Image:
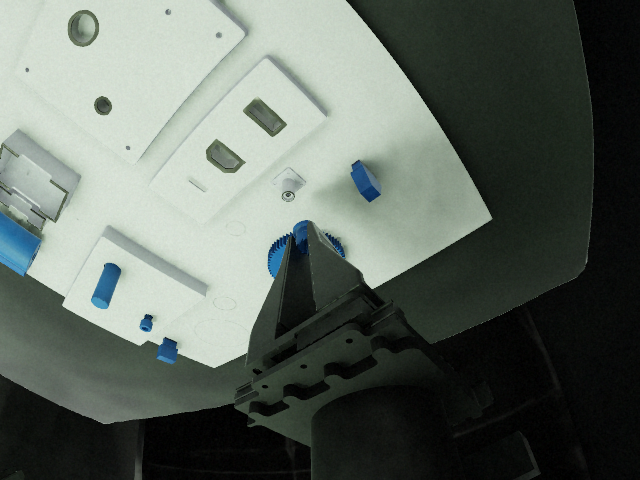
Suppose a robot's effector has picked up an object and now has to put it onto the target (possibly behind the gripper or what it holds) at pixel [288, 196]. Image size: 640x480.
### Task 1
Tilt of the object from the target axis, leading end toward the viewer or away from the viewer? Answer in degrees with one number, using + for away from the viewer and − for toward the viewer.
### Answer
3
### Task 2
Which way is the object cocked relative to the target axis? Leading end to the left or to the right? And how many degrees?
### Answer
left, 7°
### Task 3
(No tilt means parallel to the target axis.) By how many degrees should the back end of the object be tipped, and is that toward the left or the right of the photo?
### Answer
7°, toward the left.
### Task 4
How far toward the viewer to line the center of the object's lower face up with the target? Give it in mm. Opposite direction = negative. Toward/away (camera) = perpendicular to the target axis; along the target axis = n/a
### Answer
9.8
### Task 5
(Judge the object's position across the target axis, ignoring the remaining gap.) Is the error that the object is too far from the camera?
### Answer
Yes
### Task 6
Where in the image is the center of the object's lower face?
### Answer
x=304, y=229
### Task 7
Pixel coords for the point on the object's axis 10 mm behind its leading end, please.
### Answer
x=307, y=240
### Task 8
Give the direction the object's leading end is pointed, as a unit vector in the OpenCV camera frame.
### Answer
[-0.20, -0.65, 0.73]
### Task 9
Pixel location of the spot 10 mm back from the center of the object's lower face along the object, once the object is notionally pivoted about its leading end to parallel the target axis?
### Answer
x=305, y=240
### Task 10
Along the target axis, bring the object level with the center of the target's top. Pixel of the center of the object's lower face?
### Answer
x=303, y=208
